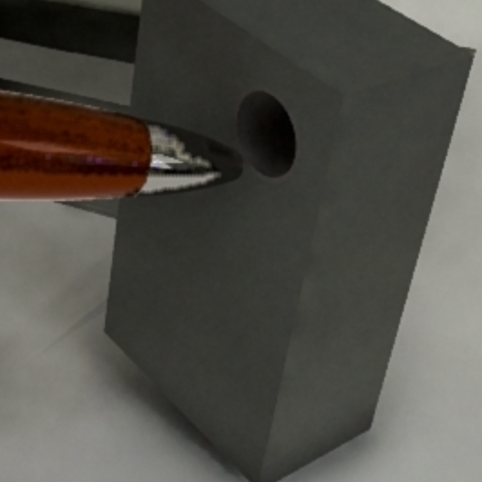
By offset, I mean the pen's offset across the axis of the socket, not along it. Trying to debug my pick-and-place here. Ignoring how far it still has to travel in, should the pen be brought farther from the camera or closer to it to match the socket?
Closer

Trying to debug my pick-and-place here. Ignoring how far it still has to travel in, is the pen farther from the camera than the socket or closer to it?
Farther

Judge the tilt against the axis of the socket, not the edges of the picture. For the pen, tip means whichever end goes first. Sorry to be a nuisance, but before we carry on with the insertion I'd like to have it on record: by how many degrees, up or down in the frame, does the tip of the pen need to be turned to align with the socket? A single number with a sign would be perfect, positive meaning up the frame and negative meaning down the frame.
+19.9°

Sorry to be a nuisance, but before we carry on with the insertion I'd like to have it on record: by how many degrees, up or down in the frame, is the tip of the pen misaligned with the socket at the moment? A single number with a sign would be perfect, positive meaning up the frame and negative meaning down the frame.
-19.9°

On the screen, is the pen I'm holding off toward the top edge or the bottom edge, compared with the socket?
bottom

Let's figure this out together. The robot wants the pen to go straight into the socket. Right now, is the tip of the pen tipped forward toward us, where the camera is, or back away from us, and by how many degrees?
Forward toward us, 5.3 degrees.

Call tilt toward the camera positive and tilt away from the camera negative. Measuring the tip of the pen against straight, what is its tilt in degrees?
+5.3°
